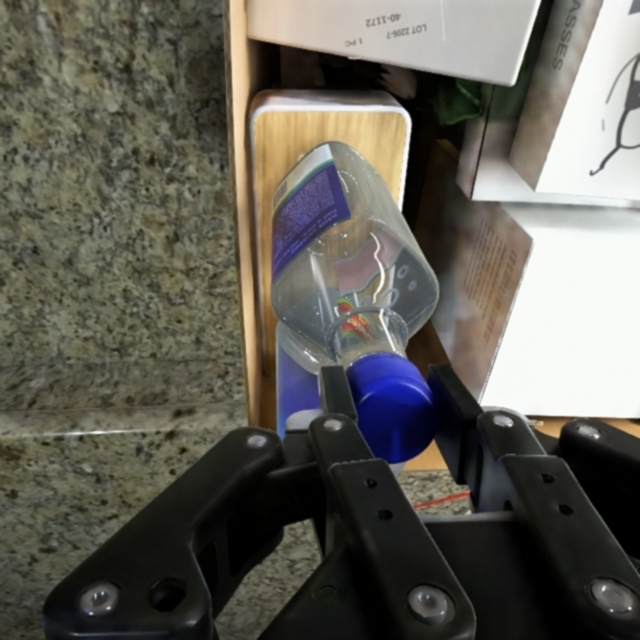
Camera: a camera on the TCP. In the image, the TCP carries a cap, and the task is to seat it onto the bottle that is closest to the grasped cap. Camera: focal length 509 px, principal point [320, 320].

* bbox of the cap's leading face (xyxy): [336, 352, 424, 434]
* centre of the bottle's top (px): [375, 376]
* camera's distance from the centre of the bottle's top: 18.2 cm
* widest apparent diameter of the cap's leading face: 89 px
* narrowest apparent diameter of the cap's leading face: 80 px
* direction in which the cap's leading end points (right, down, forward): [-0.06, -0.29, 0.96]
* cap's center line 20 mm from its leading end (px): [391, 422]
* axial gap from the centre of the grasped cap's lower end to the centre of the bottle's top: 7.3 mm
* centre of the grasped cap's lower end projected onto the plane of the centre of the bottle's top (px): [377, 380]
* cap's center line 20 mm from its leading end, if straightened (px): [391, 438]
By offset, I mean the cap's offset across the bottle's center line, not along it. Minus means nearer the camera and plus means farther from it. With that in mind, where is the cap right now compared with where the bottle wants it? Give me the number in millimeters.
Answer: +1.7 mm
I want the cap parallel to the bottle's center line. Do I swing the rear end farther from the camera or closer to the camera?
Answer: farther
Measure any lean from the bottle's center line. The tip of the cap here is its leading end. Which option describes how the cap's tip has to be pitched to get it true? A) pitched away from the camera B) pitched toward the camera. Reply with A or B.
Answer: B
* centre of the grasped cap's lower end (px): [380, 394]
